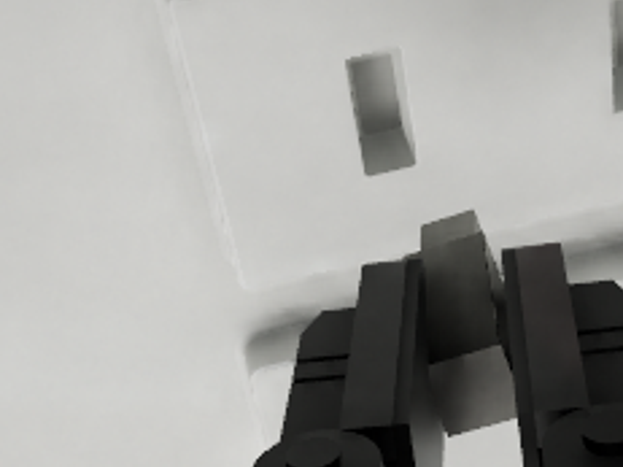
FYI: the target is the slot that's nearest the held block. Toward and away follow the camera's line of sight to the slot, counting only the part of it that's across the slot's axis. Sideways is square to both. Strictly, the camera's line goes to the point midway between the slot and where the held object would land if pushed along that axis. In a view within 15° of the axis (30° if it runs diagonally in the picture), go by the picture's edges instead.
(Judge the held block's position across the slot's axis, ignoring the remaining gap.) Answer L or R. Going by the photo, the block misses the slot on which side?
R
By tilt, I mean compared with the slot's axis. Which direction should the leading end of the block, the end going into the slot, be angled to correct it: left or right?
left
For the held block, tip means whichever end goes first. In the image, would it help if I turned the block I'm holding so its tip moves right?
No
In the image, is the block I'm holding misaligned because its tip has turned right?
Yes
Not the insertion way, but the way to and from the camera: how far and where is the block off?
7 mm too far from the camera
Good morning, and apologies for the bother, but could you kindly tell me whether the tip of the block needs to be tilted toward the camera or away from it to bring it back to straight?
Toward
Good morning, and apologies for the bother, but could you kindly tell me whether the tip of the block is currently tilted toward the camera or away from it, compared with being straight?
Away
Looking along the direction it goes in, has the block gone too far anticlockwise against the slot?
Yes
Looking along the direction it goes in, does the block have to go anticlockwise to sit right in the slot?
No
